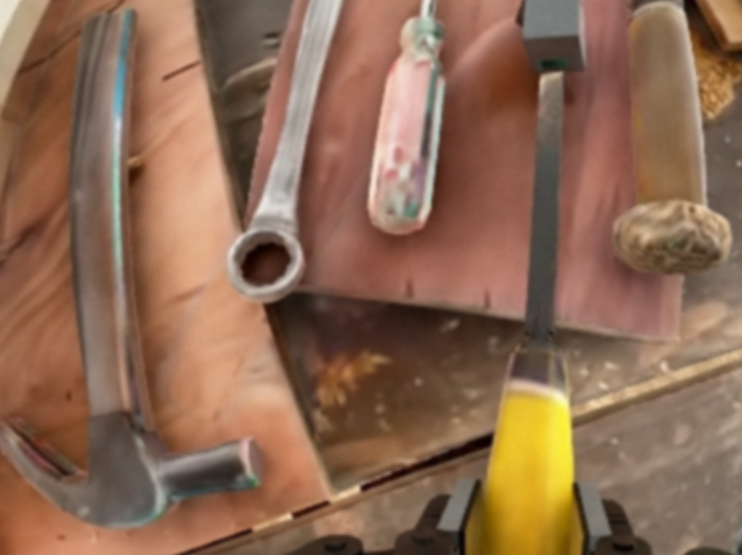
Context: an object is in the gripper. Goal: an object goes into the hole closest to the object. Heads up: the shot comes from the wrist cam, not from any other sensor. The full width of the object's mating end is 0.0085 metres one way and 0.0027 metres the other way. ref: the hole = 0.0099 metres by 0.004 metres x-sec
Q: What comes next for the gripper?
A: Roll the object 7° clockwise, as seen from its tail end. Move the object 1.5 mm further from the camera. Then slide it straight in.
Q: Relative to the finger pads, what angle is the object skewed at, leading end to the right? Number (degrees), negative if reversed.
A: 2
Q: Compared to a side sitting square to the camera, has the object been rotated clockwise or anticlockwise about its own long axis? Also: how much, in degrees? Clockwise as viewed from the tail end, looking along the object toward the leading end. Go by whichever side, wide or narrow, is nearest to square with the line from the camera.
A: Unclear from this view: somewhere between 4° clockwise and 28° anticlockwise. A closer look or another angle would help.
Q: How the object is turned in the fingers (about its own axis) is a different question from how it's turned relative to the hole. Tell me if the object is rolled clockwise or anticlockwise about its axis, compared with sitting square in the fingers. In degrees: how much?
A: Can't tell exactly from this view: probably between 9° clockwise and 22° anticlockwise. A closer look or another angle would help.
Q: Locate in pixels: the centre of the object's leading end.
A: [552, 73]
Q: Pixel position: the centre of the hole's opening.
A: [552, 63]
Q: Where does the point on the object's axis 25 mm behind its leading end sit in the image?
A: [550, 119]
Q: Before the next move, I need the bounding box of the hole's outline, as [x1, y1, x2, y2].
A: [539, 59, 566, 68]
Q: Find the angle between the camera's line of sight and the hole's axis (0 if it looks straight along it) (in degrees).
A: 42°
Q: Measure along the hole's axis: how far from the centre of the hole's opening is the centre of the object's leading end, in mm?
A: 7.6 mm
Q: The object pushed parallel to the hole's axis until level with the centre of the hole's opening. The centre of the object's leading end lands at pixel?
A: [552, 61]
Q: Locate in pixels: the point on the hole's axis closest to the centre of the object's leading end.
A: [552, 76]
